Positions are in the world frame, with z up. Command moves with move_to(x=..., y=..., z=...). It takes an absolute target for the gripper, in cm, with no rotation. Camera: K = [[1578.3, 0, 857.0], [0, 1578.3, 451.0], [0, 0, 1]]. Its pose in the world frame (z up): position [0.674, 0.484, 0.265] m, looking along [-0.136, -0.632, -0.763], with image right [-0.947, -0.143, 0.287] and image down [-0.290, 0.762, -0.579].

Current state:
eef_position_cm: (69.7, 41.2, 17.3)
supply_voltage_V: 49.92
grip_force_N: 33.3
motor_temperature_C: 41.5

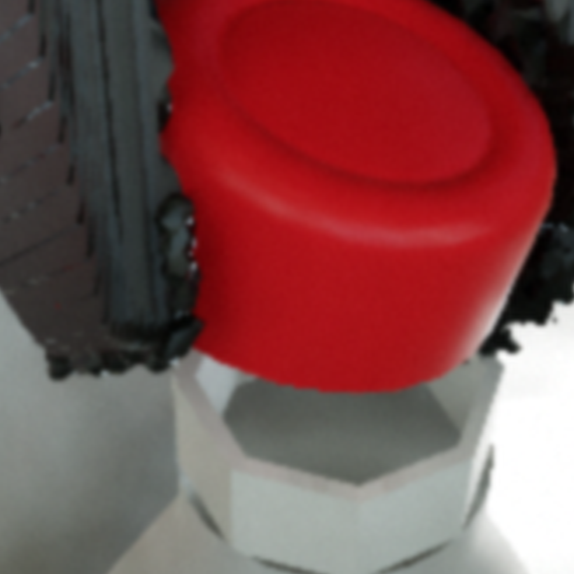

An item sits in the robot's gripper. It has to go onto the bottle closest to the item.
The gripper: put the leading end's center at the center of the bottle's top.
move_to(x=69.3, y=41.4, z=16.2)
